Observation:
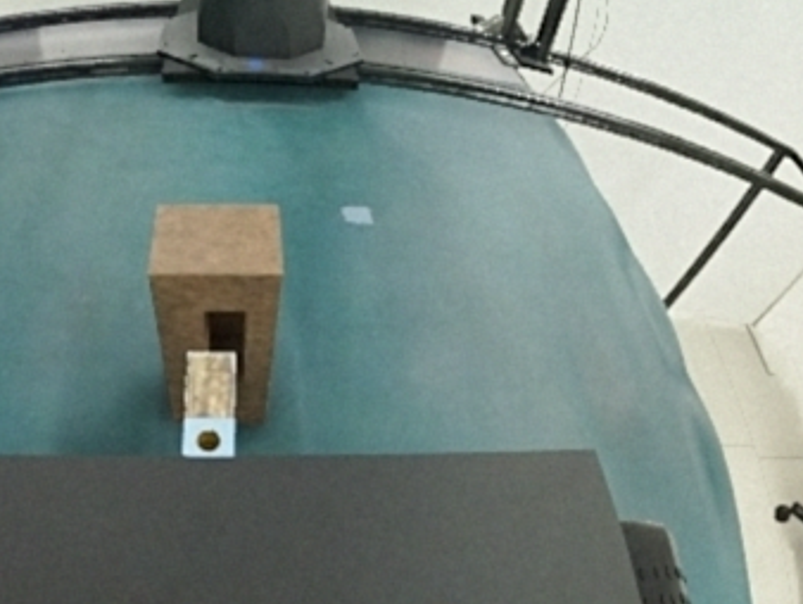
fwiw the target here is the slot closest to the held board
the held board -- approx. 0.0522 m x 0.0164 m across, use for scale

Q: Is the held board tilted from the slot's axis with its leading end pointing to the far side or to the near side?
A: Near side
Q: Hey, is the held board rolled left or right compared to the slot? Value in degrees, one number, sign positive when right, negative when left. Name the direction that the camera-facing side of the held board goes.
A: 1
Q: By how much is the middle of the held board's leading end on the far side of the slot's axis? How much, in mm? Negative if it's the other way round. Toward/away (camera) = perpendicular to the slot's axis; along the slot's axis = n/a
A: -8.4
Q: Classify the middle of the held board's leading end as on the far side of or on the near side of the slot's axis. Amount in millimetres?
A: Near side, 8.4 mm
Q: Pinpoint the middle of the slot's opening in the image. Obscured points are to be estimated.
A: (225, 349)
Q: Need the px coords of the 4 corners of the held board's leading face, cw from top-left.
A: (188, 353), (234, 353), (230, 418), (193, 417)
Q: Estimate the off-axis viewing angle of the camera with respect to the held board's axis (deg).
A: 61°
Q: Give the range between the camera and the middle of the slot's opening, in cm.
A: 24.6 cm
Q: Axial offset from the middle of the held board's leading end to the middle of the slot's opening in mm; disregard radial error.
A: 25.2 mm
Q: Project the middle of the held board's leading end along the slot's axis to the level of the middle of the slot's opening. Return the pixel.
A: (213, 338)
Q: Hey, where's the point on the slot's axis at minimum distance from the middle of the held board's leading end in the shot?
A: (224, 399)
